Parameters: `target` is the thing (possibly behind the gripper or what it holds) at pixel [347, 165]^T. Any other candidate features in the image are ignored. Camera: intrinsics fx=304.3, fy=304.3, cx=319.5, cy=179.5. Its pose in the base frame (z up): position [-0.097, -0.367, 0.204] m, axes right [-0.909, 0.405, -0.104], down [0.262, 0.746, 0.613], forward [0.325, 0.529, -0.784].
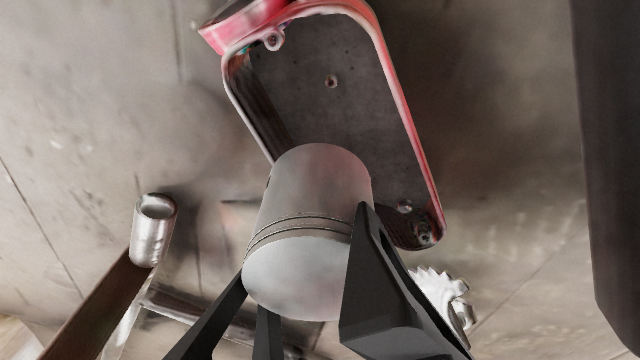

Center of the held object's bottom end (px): [319, 186]
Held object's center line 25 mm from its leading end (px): [317, 213]
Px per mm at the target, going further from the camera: 1.3
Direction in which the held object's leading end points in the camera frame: [0.04, -0.61, 0.79]
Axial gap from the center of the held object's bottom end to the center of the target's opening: 3.2 mm
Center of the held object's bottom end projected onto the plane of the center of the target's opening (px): [320, 183]
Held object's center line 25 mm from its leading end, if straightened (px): [315, 213]
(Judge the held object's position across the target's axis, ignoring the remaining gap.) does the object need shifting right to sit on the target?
yes
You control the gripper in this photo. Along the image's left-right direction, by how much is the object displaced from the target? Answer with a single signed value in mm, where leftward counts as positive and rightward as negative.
+16.5 mm
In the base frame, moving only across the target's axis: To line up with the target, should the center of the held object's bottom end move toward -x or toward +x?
-x
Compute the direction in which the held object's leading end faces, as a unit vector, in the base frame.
[0.06, -0.02, -1.00]
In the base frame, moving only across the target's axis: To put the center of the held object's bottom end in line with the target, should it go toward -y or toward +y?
-y
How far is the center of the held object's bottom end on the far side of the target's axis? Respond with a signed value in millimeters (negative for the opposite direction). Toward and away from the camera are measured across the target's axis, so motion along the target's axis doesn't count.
17.0
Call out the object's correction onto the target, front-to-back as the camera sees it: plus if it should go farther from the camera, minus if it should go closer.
-17.0 mm
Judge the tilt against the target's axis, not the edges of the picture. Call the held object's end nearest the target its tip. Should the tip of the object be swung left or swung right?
It should be swung right.
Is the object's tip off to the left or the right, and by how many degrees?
The left, 3°
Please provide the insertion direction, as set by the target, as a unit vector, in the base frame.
[0.00, 0.00, -1.00]
